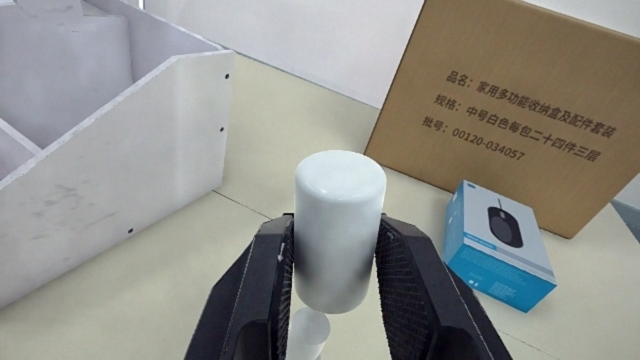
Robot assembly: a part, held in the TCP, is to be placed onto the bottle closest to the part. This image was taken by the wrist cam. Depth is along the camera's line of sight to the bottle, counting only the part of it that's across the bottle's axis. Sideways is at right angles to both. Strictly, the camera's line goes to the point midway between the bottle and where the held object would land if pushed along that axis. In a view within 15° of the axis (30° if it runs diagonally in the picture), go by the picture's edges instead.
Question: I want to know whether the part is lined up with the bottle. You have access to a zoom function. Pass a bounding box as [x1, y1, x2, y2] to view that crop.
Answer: [240, 60, 540, 360]
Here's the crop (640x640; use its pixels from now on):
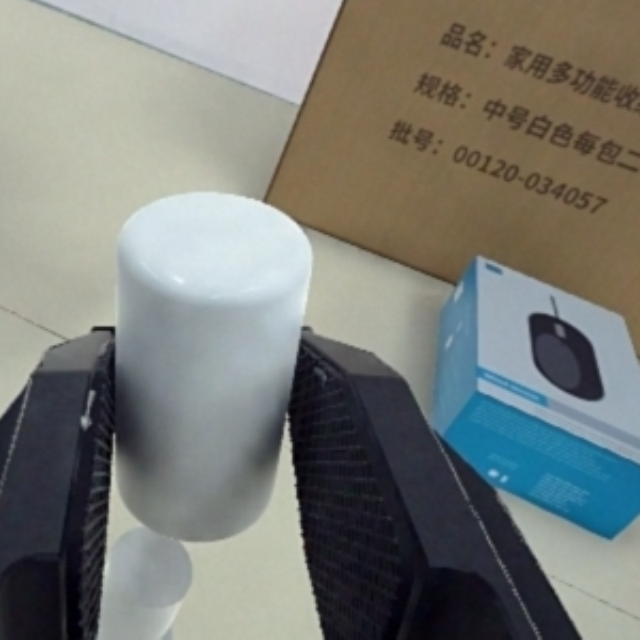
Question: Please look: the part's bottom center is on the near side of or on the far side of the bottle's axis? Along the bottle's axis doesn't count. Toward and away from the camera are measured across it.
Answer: Far side
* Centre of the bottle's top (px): (152,562)
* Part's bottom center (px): (194,472)
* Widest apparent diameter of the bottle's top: 88 px
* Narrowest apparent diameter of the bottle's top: 76 px
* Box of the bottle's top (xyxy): [110, 523, 194, 605]
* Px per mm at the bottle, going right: 6.1
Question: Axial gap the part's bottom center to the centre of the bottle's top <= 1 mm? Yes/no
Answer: No
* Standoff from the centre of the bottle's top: 23 mm
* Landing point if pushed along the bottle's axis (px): (157,554)
